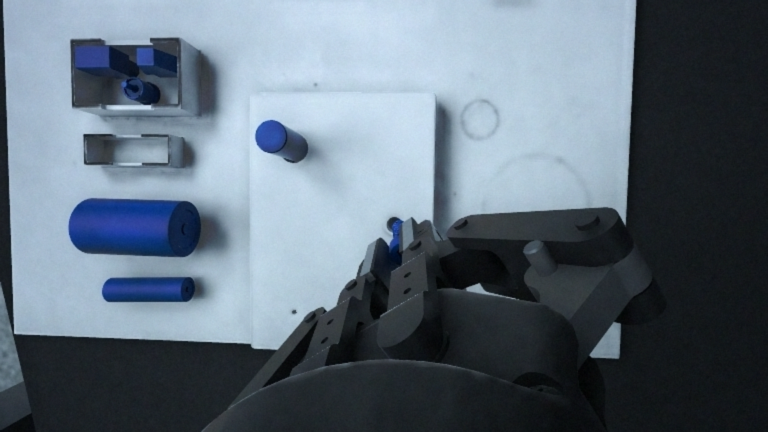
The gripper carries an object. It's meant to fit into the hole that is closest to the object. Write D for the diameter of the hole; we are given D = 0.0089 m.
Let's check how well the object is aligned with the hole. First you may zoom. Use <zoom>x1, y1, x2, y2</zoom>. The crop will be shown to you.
<zoom>360, 180, 460, 280</zoom>
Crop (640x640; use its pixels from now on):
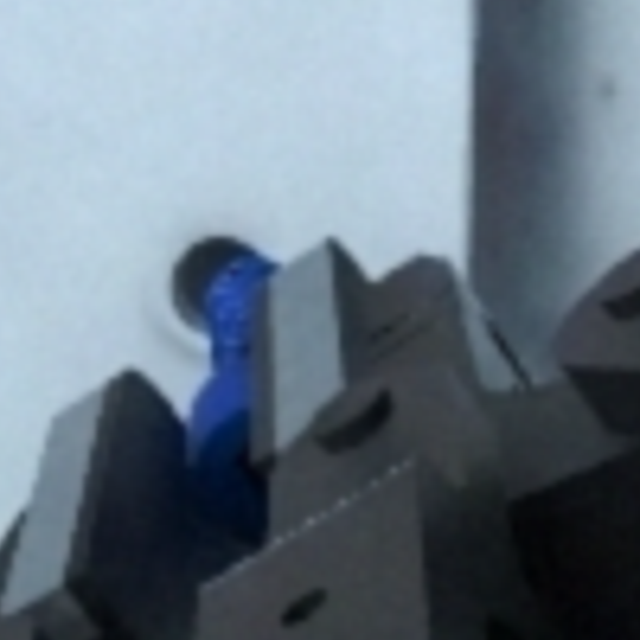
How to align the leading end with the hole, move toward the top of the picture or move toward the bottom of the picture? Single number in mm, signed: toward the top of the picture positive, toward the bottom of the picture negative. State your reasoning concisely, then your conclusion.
Leading end at (256, 301), hole at (222, 288)
Gap along the axis ≈ 16.4 mm
Pushed straight in, it lands at (260, 287)
Its miss has a component of 0.9 px toward the top of the picture
Scale that way ≈ 11.2 px/mm
Offset = 0.9 / 11.2 = 0.1 mm
So: -0.1
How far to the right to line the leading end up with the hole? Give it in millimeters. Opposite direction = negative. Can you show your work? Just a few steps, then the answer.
Leading end at (256, 301), hole at (222, 288)
Gap along the axis ≈ 16.4 mm
Pushed straight in, it lands at (260, 287)
Its miss has a component of 38.4 px to the right
Scale that way ≈ 11.23 px/mm
Offset = 38.4 / 11.23 = 3.4 mm
So: -3.4
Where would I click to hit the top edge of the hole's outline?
(222, 237)
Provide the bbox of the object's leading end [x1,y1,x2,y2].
[206, 257, 305, 345]
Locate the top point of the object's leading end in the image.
(257, 256)
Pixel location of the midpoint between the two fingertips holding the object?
(273, 463)
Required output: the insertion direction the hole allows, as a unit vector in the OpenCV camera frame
[0.06, -0.05, 1.00]
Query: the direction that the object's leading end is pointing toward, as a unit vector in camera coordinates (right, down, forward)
[-0.02, -0.43, 0.90]
